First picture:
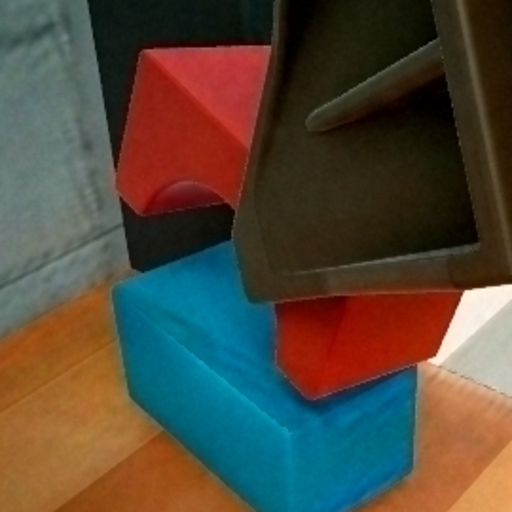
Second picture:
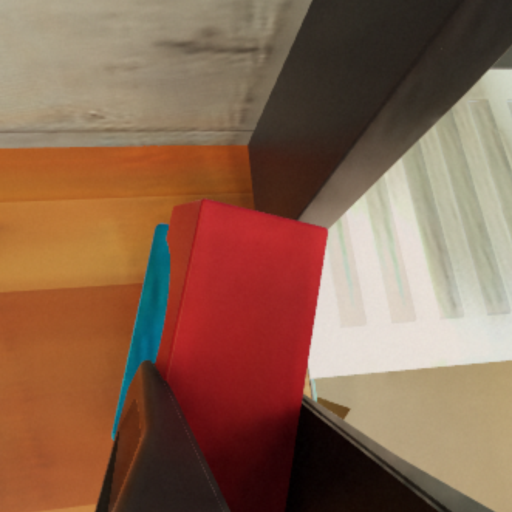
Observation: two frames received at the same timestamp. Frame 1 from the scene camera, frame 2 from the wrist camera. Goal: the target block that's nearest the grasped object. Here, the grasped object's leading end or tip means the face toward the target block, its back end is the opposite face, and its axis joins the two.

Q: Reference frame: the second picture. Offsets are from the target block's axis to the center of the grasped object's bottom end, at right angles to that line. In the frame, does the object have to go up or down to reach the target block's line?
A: It has to go up in the frame.
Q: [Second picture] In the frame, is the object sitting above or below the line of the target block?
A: Below
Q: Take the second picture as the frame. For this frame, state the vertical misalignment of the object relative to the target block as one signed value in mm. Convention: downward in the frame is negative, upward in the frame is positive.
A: -2 mm
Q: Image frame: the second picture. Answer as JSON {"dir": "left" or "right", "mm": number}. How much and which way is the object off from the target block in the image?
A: {"dir": "right", "mm": 3}
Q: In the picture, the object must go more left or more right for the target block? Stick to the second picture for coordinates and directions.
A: More left
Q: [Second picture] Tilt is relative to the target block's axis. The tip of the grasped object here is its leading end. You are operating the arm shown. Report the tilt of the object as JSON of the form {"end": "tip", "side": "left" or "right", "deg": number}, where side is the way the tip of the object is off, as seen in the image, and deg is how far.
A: {"end": "tip", "side": "left", "deg": 9}
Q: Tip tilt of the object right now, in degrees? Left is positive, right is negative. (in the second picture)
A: +9°
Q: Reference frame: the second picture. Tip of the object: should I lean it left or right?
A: Right.
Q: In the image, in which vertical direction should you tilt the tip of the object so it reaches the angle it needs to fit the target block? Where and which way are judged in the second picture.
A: Down
